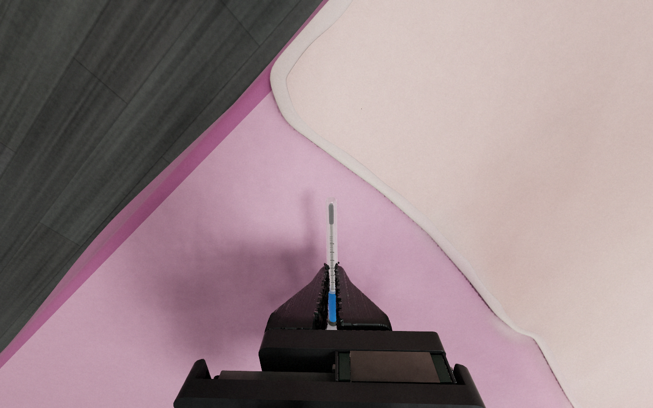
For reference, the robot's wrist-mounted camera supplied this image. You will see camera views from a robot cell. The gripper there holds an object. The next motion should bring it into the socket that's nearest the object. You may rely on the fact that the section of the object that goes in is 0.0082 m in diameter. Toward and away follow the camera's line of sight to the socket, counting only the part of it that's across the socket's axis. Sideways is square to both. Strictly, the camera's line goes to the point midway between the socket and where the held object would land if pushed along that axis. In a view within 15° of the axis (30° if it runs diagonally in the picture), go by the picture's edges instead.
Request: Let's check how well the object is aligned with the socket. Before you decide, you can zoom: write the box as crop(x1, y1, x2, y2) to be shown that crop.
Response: crop(280, 280, 380, 380)
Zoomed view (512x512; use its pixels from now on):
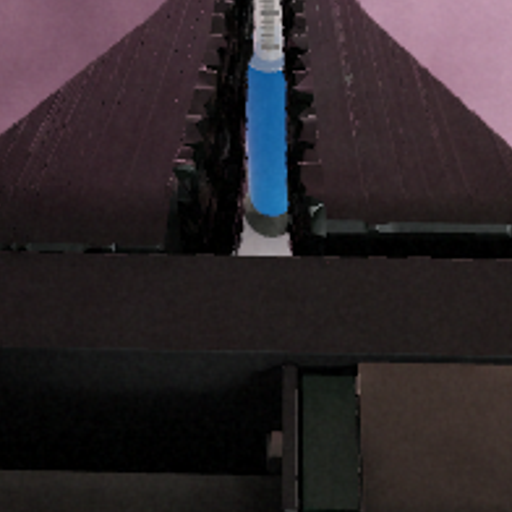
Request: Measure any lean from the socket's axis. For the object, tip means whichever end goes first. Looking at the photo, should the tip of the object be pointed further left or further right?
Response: It should be pointed further left.
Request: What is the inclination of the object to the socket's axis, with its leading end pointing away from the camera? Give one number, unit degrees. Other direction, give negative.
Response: -3.4
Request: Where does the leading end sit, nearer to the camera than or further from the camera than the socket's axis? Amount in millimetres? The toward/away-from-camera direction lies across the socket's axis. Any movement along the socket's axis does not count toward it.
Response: 1.5 mm further
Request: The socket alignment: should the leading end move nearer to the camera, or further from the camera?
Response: nearer
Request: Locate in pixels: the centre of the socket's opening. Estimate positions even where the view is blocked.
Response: (270, 208)
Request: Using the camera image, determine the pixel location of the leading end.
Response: (272, 196)
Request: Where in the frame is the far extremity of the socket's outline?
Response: (281, 184)
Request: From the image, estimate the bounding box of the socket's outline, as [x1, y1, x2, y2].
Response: [242, 180, 296, 237]
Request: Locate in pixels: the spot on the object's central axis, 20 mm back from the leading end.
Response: (271, 128)
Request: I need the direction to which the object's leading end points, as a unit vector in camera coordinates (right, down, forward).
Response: [0.03, 0.82, 0.58]
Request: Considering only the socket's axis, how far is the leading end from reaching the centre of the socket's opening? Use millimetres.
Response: 1.2 mm
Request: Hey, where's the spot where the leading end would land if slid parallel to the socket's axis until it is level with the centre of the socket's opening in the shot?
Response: (271, 199)
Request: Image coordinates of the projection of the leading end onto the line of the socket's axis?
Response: (271, 205)
